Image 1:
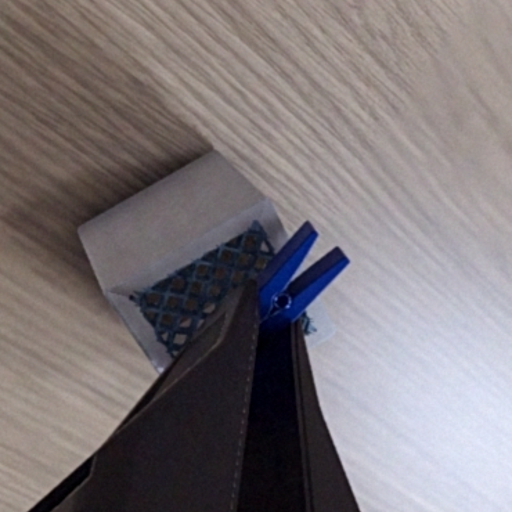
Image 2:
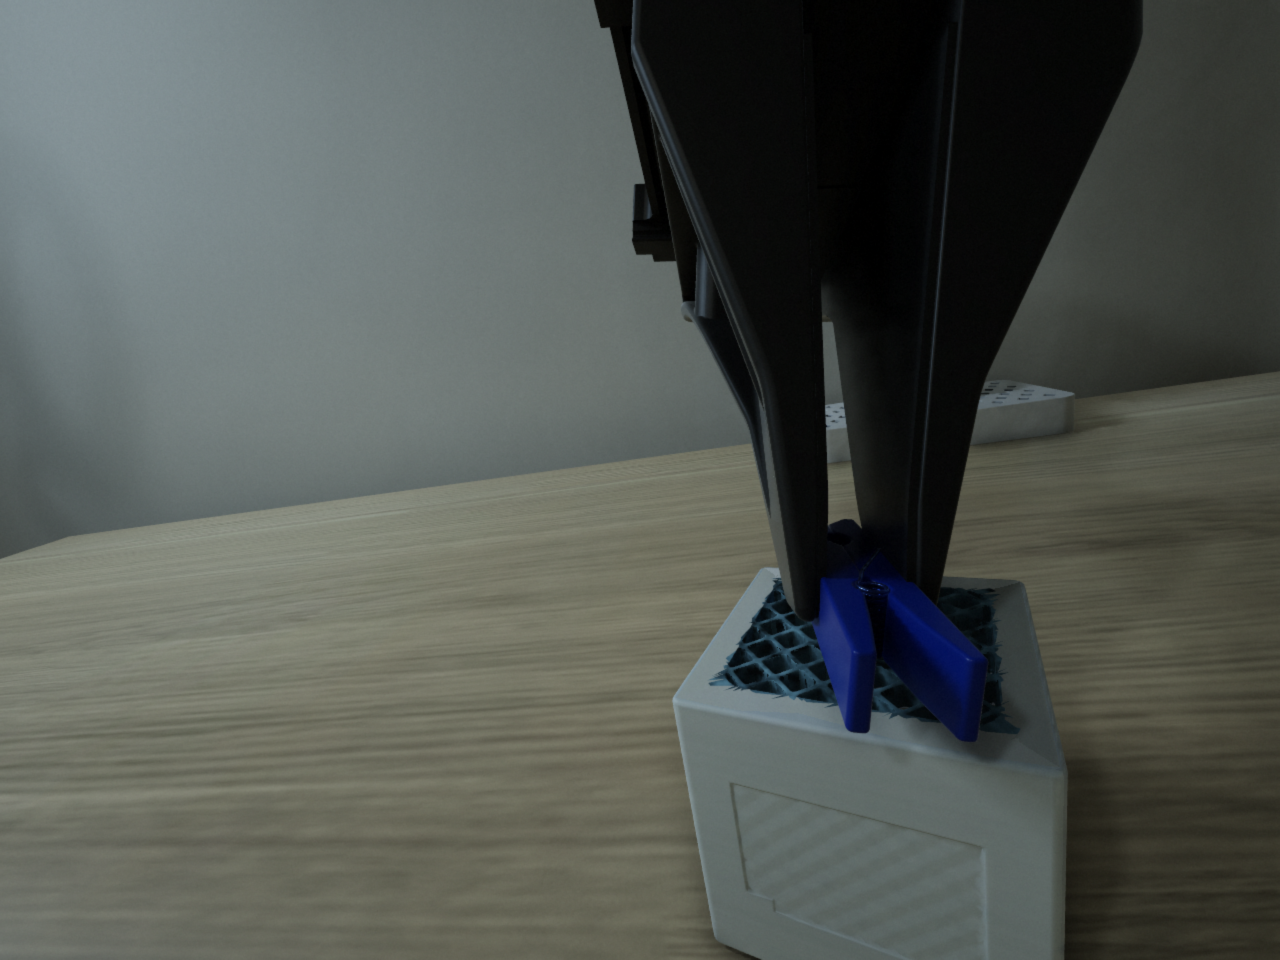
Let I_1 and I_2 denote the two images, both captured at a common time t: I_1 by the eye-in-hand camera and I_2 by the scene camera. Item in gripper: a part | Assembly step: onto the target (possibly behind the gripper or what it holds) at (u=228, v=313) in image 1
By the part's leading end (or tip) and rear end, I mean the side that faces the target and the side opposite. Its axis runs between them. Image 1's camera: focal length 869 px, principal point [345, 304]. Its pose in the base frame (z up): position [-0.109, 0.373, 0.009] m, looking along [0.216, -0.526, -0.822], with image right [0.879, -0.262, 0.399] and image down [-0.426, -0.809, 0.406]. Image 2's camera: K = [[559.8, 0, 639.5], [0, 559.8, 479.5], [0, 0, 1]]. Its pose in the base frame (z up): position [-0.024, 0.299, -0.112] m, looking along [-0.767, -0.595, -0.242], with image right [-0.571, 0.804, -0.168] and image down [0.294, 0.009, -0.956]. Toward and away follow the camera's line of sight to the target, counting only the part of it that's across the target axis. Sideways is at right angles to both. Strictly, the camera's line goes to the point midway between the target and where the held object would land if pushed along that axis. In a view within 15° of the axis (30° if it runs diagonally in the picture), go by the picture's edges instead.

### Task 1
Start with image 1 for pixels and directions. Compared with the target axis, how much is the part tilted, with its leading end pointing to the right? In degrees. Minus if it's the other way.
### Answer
+7

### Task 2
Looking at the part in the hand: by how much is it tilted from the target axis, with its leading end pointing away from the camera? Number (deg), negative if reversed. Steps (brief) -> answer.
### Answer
Leading end at [254, 311]
10 mm back along its center line: [261, 330]
If it were straight, that would be at [269, 332]
The difference has a component of 5.7 px nearer to the camera
At about 4.15 px/mm, that's 5.7 / 4.15 = 1.4 mm
Its rear end leans asin(1.4 / 10) = 8° that way, so its leading end points further from the camera
=> +8

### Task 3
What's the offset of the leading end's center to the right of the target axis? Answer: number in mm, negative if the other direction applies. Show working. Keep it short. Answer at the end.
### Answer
Leading end at [254, 311], target at [228, 313]
Gap along the axis ≈ 4.1 mm
Pushed straight on, it lands at [248, 304]
Its miss has a component of 22.2 px to the right
Scale that way ≈ 4.65 px/mm
Offset = 22.2 / 4.65 = 4.8 mm
=> +4.8
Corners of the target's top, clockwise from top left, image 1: [100, 292], [268, 193], [339, 332], [191, 424]
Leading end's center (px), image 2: [849, 625]
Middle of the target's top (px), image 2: [861, 635]
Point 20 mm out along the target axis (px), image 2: [850, 491]
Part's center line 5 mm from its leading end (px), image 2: [852, 587]
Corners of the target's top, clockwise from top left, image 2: [760, 565], [1025, 578], [1074, 780], [666, 702]
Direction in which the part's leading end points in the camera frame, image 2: [-0.01, 0.98, 0.19]
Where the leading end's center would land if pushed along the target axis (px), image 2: [852, 654]

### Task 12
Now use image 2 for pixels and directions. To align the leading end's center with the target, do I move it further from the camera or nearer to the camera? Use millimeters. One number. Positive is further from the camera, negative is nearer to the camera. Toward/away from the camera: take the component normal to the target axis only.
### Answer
+4.7

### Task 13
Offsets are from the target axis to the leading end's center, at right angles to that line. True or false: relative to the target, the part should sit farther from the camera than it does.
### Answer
True
